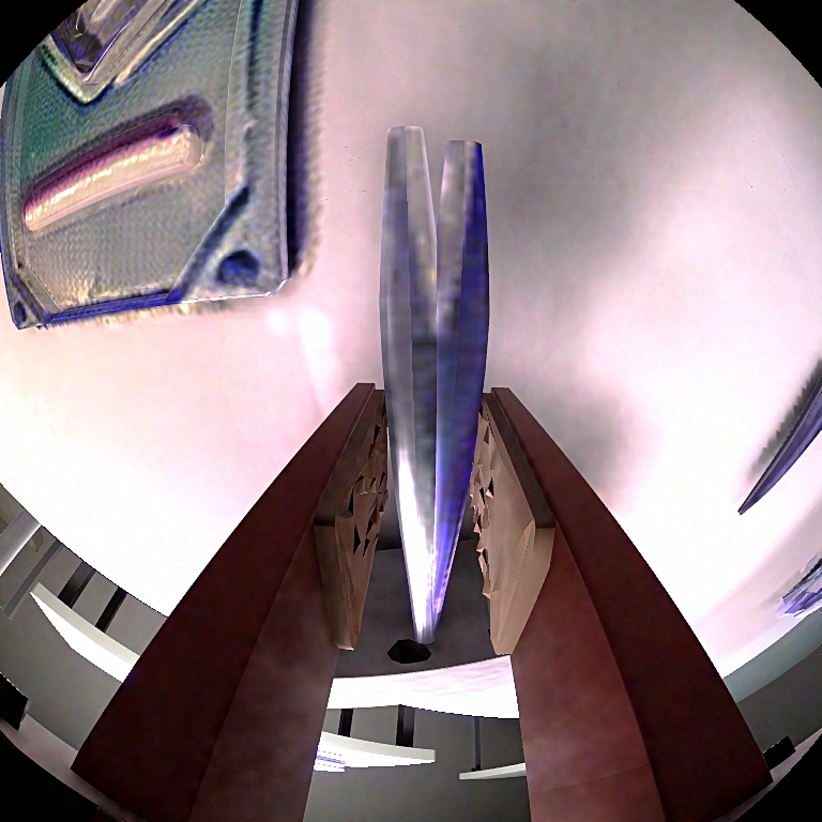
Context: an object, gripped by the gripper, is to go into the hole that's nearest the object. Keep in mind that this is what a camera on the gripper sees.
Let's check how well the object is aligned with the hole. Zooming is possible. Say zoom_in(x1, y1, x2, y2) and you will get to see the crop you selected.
zoom_in(320, 560, 460, 700)
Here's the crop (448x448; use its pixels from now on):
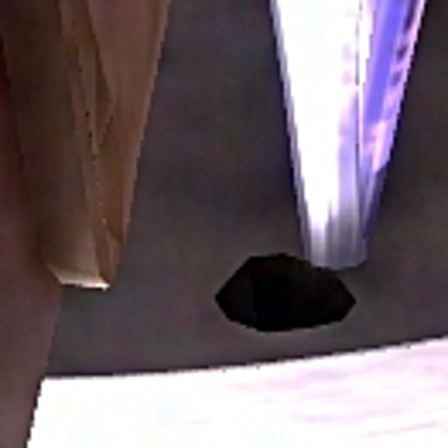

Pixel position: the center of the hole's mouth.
(283, 291)

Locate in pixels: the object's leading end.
(336, 256)

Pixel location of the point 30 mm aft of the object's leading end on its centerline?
(343, 75)

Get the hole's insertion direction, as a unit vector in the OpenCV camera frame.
[0.01, 0.88, 0.48]

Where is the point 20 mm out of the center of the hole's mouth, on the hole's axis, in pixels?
(279, 200)

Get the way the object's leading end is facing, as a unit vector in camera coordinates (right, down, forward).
[0.01, 0.91, 0.41]

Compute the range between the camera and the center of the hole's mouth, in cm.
11.8 cm

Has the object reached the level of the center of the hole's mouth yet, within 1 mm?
Yes

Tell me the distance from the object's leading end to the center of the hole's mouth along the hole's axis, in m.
0.0001 m

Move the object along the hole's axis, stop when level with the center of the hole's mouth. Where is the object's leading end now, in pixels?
(336, 257)

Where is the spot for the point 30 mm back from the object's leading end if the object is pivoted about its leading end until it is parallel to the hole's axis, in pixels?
(342, 98)

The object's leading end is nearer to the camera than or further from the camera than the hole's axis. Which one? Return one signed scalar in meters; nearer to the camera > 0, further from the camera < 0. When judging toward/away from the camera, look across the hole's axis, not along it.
-0.0039

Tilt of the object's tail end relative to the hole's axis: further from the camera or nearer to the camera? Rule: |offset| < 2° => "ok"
Further

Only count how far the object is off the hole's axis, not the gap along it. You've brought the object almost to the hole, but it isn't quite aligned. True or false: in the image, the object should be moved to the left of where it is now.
True
